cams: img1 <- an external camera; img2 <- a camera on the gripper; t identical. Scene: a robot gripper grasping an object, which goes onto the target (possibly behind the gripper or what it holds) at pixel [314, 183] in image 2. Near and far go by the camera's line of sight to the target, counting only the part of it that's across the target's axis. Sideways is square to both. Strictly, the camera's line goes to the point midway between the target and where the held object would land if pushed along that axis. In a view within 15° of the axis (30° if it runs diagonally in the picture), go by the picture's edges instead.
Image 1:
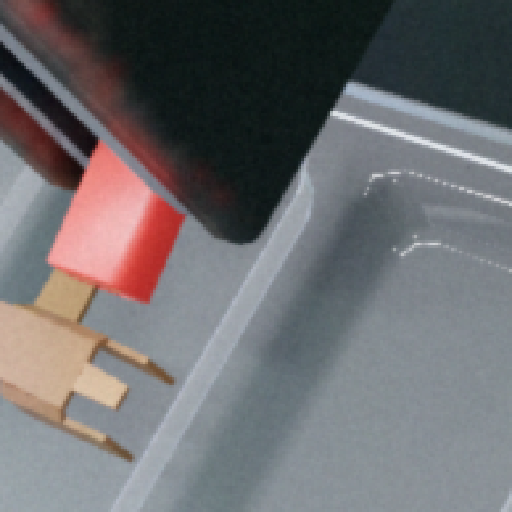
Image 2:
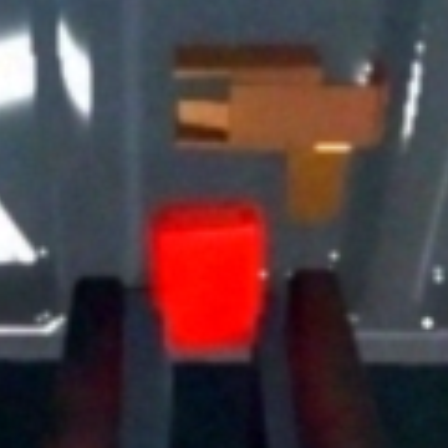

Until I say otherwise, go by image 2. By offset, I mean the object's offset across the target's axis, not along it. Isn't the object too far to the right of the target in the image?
No
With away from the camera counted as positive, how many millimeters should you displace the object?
-3 mm
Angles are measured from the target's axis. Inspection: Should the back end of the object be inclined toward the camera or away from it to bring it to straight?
The back end should be inclined 7° away from the camera.
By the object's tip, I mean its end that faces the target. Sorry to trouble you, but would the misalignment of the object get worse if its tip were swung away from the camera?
Yes
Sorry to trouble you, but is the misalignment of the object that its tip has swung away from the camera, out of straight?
Yes
